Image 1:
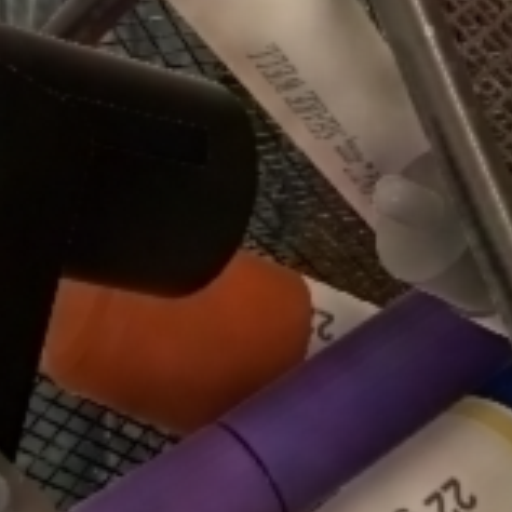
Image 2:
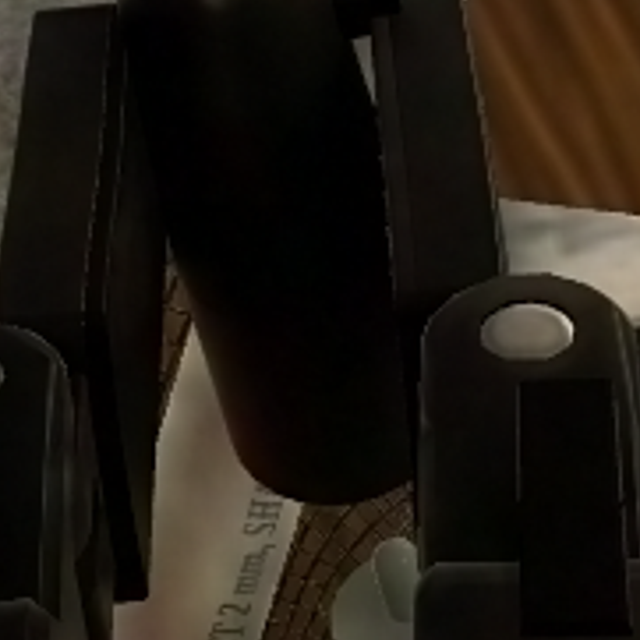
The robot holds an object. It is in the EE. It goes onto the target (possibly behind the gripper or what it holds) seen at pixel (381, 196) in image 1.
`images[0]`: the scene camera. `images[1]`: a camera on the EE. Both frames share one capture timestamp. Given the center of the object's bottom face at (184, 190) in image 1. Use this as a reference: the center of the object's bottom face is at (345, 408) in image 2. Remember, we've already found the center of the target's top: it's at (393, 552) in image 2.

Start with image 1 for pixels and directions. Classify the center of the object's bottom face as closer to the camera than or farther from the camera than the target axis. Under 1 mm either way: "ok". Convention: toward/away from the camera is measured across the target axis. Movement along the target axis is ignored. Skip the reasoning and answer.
ok
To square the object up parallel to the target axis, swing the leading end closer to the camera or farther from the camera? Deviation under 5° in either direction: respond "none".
none
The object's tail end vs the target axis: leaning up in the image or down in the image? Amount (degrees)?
up, 9°
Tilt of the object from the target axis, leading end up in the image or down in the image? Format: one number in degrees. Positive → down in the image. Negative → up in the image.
9
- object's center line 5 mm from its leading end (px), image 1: (138, 179)
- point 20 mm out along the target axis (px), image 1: (226, 192)
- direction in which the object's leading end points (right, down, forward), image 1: [0.73, 0.10, 0.67]
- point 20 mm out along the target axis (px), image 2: (353, 440)
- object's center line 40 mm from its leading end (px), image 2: (234, 46)
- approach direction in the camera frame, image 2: [0.19, 0.65, 0.74]
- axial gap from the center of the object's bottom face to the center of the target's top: 24.9 mm
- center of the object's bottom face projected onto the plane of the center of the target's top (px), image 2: (395, 551)
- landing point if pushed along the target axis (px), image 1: (383, 194)
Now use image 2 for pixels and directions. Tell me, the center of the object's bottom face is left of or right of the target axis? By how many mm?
right, 0.2 mm
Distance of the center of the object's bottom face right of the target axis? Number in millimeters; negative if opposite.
0.2
